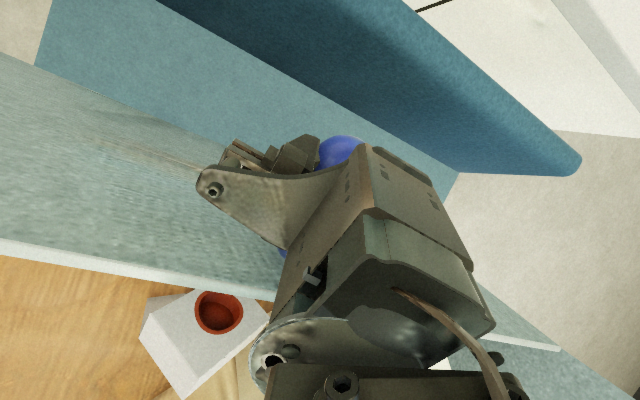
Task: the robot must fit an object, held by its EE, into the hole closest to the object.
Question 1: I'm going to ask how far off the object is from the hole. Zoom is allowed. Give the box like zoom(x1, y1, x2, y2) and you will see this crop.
zoom(140, 230, 310, 400)
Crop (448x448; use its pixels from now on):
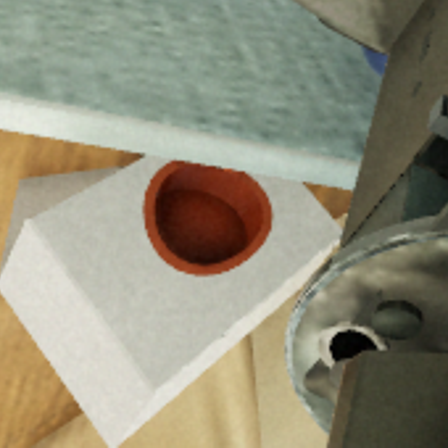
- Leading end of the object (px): [382, 73]
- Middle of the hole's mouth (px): [209, 212]
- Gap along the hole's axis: 77 mm
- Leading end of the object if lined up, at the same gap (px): [335, 22]
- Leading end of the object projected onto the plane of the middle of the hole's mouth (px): [245, 258]
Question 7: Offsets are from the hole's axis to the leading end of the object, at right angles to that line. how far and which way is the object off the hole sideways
15 mm right
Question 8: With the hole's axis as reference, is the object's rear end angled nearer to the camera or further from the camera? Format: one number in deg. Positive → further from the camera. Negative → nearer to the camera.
15.7
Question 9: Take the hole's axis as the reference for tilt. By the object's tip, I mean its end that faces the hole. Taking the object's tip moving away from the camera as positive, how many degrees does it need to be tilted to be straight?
15.7°
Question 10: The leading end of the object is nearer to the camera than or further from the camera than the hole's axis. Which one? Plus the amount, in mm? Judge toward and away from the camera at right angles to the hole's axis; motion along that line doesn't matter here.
5 mm nearer
